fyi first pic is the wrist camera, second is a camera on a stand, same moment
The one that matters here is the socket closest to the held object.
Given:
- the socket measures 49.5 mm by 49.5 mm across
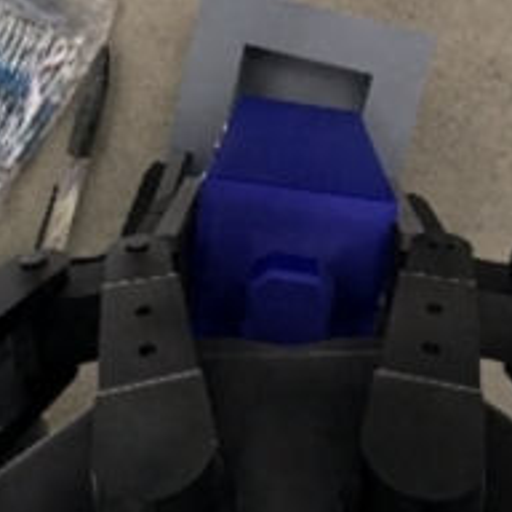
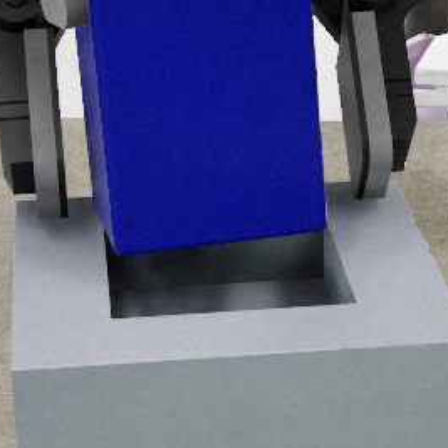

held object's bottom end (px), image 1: [291, 160]
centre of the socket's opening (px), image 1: [293, 123]
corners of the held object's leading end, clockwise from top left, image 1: [239, 93], [361, 111], [340, 224], [224, 207]
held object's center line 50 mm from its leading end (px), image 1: [289, 223]
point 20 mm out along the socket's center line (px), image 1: [292, 131]
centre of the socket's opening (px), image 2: [223, 264]
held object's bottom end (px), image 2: [206, 219]
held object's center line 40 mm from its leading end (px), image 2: [189, 33]
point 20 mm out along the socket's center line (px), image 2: [220, 174]
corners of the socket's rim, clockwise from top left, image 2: [102, 227], [324, 213], [358, 304], [110, 321]
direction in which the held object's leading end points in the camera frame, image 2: [0.08, 0.95, 0.30]
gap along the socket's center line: 5.1 mm
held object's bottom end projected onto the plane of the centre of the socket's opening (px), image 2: [207, 241]
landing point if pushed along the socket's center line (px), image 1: [291, 157]

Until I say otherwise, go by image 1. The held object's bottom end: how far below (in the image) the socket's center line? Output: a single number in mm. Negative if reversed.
13.2

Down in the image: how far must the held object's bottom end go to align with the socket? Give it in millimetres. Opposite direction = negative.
-13.2

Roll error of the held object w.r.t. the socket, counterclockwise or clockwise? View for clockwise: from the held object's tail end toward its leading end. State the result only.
counterclockwise

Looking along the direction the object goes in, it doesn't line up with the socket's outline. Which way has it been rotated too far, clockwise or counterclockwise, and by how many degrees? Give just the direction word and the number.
counterclockwise 5

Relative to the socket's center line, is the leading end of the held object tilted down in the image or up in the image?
up

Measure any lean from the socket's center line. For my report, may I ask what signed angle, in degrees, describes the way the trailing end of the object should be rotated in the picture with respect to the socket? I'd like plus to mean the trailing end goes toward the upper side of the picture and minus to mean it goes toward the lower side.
+8°

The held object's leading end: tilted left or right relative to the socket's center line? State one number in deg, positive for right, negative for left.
0

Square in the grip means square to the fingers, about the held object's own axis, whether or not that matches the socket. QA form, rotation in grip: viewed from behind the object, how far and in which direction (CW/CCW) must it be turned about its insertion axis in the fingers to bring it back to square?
9° CCW
